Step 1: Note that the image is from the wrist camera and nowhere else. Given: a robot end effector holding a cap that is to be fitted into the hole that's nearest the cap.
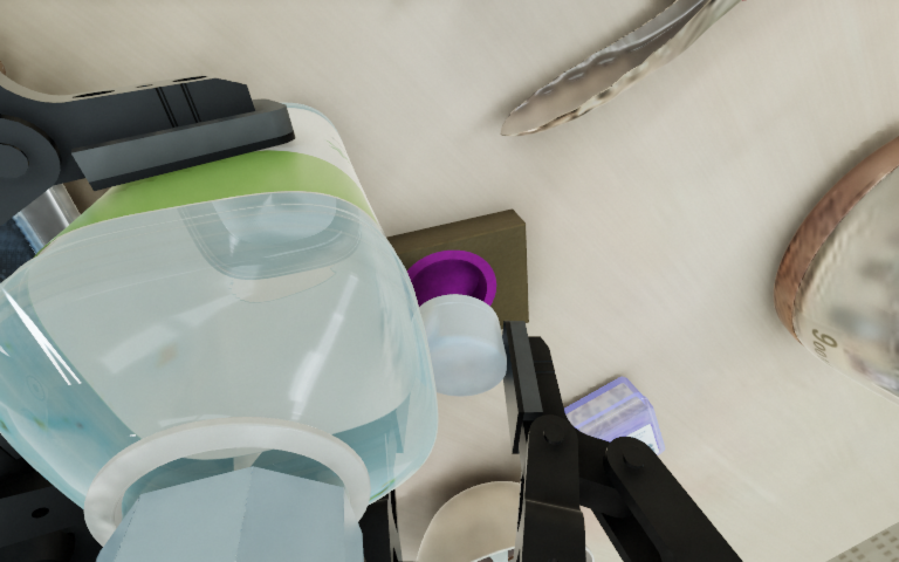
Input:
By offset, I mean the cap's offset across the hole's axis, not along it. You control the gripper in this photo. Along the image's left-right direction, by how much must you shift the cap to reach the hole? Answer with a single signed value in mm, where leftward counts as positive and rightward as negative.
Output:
-1.7 mm
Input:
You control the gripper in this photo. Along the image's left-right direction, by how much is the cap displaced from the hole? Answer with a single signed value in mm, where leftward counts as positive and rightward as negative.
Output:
+1.7 mm
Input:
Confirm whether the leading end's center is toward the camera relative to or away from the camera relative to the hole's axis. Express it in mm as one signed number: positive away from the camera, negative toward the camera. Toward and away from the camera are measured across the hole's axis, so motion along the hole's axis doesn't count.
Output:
-6.5
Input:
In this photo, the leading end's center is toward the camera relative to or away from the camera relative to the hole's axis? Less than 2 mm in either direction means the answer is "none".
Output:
toward
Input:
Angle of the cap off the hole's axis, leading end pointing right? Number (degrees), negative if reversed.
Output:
15
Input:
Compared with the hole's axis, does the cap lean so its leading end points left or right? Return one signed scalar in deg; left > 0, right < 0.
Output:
-15
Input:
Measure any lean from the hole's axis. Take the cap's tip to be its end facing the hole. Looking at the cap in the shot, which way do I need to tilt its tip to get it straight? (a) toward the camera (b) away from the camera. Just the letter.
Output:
b
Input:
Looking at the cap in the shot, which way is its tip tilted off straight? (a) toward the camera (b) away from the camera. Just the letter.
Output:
a
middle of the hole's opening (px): [447, 294]
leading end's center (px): [455, 326]
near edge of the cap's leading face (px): [442, 295]
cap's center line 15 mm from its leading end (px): [455, 358]
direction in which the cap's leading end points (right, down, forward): [0.02, -0.65, 0.76]
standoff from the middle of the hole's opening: 28.8 mm
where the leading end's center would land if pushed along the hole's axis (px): [439, 284]
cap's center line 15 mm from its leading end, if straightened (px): [465, 353]
